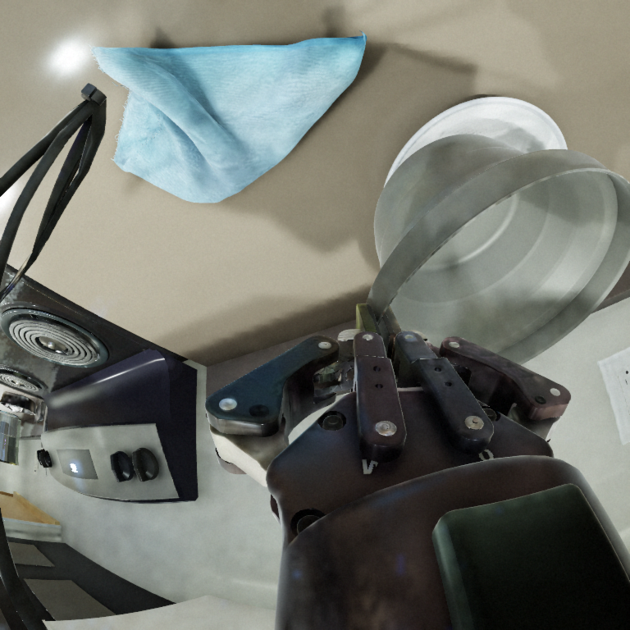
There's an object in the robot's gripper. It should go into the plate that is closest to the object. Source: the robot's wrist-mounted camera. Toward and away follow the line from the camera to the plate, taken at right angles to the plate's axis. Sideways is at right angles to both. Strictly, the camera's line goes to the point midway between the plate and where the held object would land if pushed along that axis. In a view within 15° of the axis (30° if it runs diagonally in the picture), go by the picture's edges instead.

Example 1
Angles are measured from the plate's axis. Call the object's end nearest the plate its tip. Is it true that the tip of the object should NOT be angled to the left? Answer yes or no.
yes
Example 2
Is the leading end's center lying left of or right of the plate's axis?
Left
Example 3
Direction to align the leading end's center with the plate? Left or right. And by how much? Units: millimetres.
32.7 mm right
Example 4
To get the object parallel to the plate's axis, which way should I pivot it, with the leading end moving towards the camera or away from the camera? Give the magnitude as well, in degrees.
2° towards
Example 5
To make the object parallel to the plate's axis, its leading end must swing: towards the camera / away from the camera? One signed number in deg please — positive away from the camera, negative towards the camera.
-2
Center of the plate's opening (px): x=485, y=198
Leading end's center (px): x=451, y=209
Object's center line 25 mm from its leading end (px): x=465, y=226
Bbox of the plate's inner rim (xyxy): [387, 103, 566, 263]
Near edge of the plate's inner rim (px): x=439, y=122
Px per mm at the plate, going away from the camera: 0.7
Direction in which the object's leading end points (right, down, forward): [-0.16, -0.78, 0.60]
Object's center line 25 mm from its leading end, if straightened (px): x=462, y=229
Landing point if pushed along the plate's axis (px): x=446, y=199
